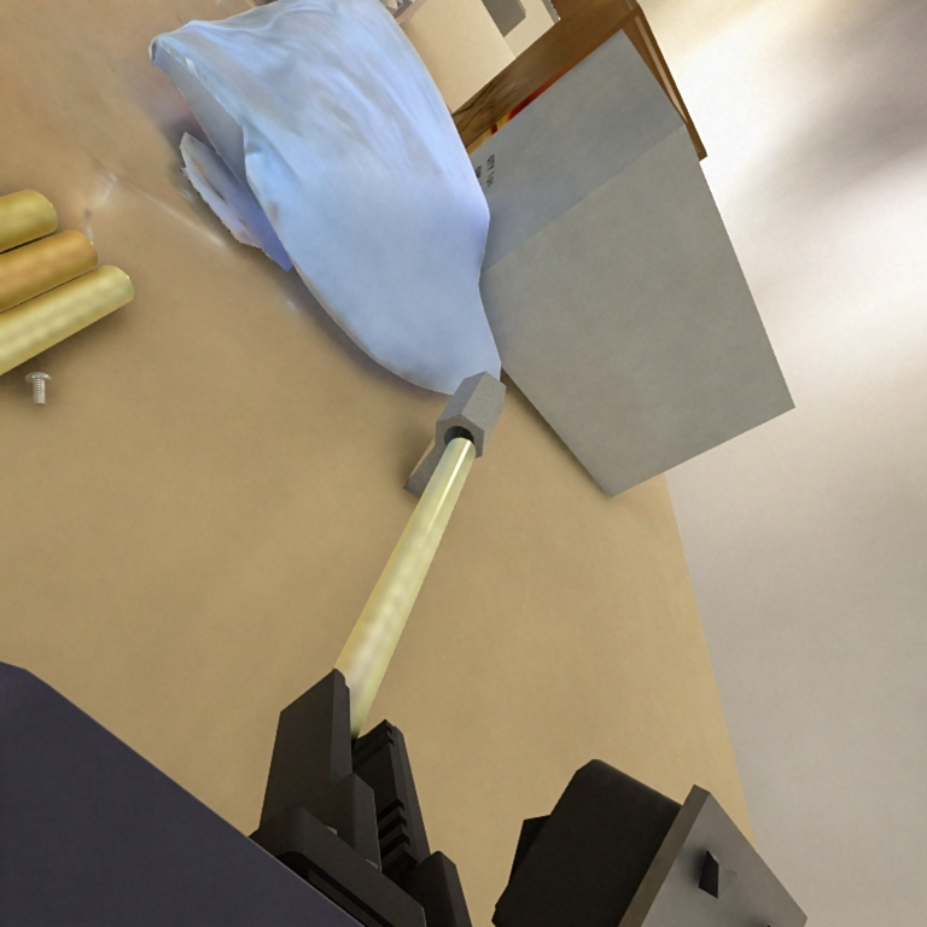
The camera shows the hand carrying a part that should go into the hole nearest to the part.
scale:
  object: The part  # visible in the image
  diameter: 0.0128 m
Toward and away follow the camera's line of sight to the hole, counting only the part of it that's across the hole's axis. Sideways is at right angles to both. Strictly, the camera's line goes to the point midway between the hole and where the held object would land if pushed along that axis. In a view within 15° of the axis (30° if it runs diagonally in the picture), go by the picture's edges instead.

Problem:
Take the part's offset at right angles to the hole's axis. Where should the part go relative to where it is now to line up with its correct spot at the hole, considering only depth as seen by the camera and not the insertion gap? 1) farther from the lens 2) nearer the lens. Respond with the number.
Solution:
1
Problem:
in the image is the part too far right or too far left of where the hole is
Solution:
too far right
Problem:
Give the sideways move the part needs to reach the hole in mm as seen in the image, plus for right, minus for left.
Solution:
-3.4 mm
